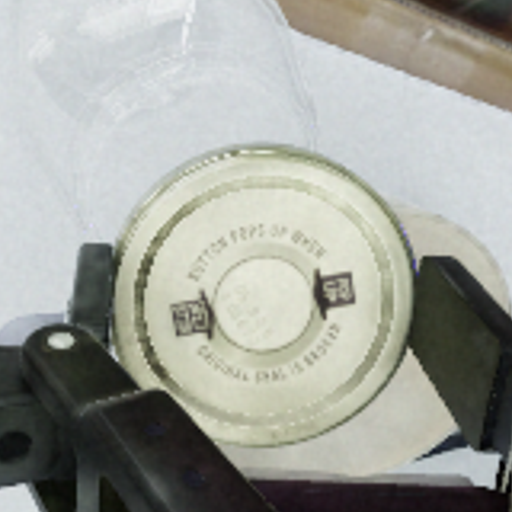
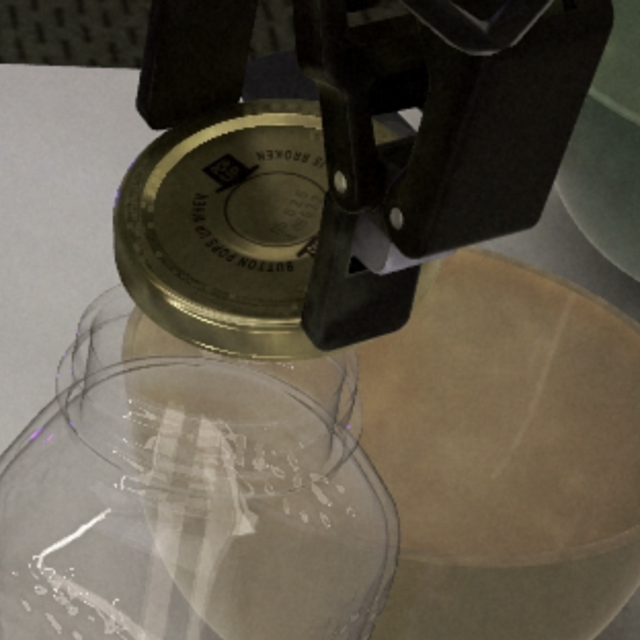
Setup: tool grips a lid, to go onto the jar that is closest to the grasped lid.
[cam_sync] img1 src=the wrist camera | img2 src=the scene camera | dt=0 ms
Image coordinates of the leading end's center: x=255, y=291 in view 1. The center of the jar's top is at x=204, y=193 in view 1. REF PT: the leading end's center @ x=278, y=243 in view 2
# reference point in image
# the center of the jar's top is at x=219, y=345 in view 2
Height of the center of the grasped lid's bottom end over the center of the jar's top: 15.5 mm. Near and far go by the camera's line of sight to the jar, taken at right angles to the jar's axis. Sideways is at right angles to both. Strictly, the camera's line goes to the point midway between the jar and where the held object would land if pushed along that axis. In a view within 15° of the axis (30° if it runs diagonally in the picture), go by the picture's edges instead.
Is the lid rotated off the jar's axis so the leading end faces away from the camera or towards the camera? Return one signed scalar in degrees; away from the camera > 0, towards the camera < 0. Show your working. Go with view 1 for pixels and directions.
Leading end at x=255, y=291
10 mm back along its center line: x=264, y=305
If it were straight, that would be at x=269, y=317
The difference has a component of 11.2 px towards the camera
At about 3.78 px/mm, that's 11.2 / 3.78 = 3.0 mm
Its rear end leans asin(3.0 / 10) = 17° that way, so its leading end points away from the camera
Final answer: 17
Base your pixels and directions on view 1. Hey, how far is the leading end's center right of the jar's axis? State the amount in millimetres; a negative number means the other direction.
0.5
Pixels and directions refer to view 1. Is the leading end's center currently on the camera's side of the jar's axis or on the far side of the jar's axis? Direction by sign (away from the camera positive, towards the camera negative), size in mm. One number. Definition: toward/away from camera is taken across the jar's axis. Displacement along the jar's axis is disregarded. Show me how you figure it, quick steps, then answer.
View 1: leading end at x=255, y=291, jar at x=204, y=193
View 2: leading end at x=278, y=243, jar at x=219, y=345
Let g be the gap along the axis, d the offset away from view 1's camera, and s the offset to the right in view 1
s ≈ 0.5 mm
In view 1 it looks 24.4 mm out along the axis: 0.49 g + 0.87 d = 24.4
In view 2 it looks 22.5 mm out along the axis: 0.85 g + 0.48 d + 0.23 s = 22.5
Solving: g = 15.4 mm, d = 19.4 mm
Final answer: 19.4
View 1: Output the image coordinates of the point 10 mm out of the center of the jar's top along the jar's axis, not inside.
x=214, y=214
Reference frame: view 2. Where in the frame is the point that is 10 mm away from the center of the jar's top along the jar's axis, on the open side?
x=227, y=303
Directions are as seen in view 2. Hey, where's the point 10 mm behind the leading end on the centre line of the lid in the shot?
x=277, y=207
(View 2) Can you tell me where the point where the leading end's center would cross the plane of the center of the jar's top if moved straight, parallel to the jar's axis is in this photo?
x=266, y=307
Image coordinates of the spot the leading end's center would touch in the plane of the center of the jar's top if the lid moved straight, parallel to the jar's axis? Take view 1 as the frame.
x=237, y=255
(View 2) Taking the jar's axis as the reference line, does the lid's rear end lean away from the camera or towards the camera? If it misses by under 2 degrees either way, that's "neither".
Towards
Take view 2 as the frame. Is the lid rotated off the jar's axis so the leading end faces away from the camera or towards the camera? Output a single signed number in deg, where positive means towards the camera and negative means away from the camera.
-15
